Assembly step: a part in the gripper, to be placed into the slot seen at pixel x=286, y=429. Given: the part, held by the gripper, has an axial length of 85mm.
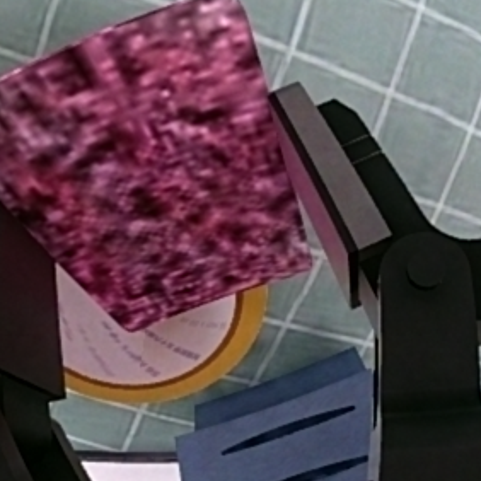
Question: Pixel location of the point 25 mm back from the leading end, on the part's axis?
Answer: (191, 256)
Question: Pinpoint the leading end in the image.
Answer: (219, 301)
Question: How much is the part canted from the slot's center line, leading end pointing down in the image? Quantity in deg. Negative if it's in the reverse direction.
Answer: -9
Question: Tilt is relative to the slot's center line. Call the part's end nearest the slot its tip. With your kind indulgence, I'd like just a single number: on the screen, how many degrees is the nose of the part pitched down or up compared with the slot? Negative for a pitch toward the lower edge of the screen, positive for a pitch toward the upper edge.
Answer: +9°
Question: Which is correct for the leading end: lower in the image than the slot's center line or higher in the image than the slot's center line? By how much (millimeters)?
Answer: 10.8 mm higher
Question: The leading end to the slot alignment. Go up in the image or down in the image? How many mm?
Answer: 10.8 mm down
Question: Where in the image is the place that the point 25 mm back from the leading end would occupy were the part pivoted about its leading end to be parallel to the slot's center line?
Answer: (184, 245)
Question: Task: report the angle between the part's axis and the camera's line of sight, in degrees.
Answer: 30
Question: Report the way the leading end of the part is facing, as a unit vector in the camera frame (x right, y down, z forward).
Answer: [0.32, 0.70, 0.64]
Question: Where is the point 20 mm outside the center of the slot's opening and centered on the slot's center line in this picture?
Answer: (274, 413)
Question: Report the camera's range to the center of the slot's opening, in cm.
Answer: 20.2 cm
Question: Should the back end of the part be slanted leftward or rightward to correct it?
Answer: It should be slanted leftward.
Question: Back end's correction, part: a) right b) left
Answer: b
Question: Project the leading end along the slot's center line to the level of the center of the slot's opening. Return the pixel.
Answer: (288, 405)
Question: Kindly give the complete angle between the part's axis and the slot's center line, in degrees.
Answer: 10
